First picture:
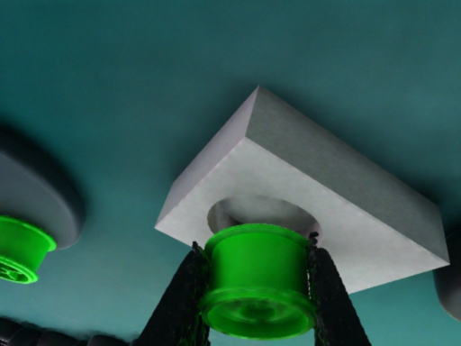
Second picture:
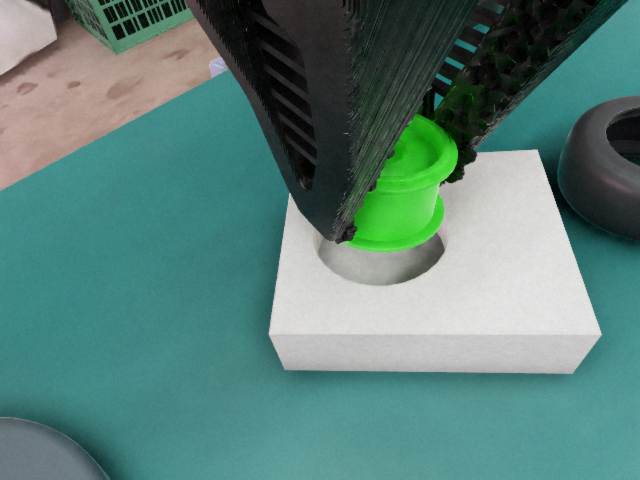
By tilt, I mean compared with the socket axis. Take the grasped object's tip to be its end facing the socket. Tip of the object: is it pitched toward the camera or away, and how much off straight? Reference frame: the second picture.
Toward, 6.2°

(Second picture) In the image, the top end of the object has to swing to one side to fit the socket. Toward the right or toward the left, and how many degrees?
Toward the left, 6.1°

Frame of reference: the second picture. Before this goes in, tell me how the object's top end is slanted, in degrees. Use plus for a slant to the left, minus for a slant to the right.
-6.1°

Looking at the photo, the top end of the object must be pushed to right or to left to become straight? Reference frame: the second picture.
left
